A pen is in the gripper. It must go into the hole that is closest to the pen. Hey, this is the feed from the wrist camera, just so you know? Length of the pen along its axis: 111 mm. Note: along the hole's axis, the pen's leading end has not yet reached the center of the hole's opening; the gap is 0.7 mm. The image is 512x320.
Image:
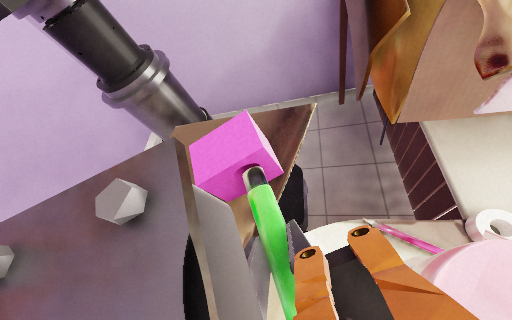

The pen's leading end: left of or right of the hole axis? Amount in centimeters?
Right, 0.39 cm
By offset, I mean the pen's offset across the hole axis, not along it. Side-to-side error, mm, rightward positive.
3.9 mm
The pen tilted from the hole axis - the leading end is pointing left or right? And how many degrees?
Right, 1°
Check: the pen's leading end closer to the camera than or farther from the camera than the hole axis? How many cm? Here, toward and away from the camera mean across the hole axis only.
Farther, 0.16 cm
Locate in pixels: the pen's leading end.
(251, 171)
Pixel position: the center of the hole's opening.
(247, 171)
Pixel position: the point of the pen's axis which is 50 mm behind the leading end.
(271, 225)
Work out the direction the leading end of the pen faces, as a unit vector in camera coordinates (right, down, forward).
[-0.29, -0.75, 0.59]
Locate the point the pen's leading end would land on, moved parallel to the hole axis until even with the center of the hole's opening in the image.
(251, 170)
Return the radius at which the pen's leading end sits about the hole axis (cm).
0.43 cm
